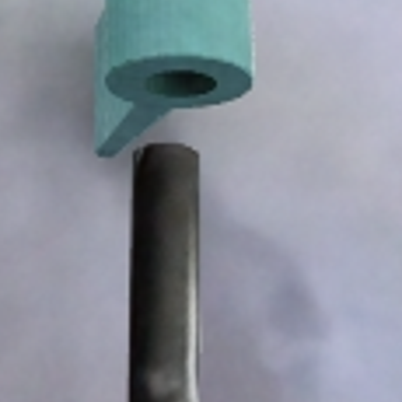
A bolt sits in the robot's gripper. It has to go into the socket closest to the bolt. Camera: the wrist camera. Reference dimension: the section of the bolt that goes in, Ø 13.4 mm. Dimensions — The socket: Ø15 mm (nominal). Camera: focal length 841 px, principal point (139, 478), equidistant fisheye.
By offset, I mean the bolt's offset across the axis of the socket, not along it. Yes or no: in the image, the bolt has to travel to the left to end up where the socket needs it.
No
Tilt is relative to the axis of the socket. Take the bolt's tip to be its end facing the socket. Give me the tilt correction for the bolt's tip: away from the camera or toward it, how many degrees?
Toward the camera, 4°
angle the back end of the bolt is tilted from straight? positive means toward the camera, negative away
+4°
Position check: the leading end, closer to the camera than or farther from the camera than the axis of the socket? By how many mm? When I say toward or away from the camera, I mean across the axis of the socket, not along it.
2.0 mm closer
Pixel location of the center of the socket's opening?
(179, 84)
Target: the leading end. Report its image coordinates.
(166, 153)
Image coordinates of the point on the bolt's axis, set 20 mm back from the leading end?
(165, 250)
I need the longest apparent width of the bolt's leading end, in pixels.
69
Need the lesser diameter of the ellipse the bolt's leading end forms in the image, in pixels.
24
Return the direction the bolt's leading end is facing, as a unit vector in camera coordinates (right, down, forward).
[0.01, -1.00, -0.03]
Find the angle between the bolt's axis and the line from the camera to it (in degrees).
69
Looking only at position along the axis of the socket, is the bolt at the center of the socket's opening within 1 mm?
no
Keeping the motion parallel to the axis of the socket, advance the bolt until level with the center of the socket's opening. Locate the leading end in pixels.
(165, 80)
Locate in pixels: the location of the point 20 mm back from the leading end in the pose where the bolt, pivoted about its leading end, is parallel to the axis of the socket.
(166, 252)
